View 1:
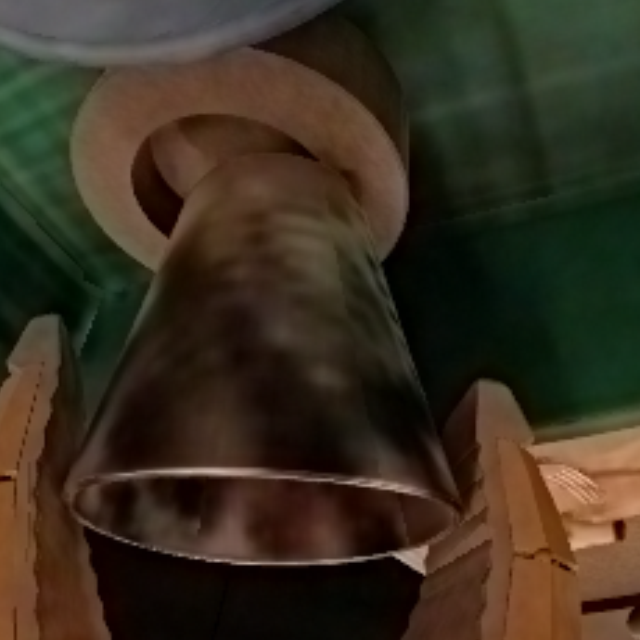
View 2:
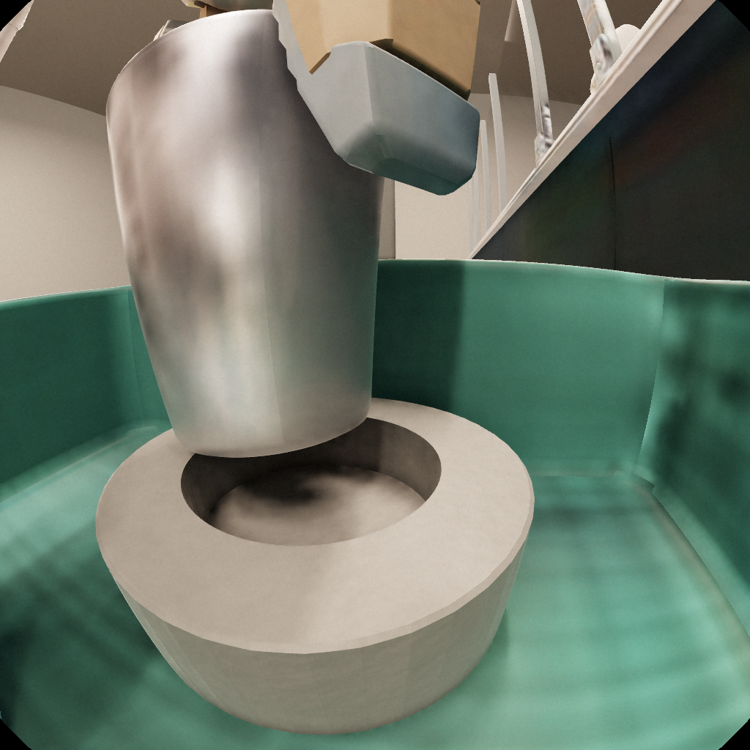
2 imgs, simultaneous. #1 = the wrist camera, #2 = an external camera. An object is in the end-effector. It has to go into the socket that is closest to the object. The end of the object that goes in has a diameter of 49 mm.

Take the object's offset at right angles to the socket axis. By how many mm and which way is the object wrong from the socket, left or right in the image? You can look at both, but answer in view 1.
12 mm right
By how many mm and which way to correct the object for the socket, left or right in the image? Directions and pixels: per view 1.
12 mm left
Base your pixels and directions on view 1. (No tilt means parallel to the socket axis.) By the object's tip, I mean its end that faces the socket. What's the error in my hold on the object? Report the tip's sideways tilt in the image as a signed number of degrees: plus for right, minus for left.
-7°
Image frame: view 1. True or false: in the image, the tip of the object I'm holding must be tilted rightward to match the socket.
True
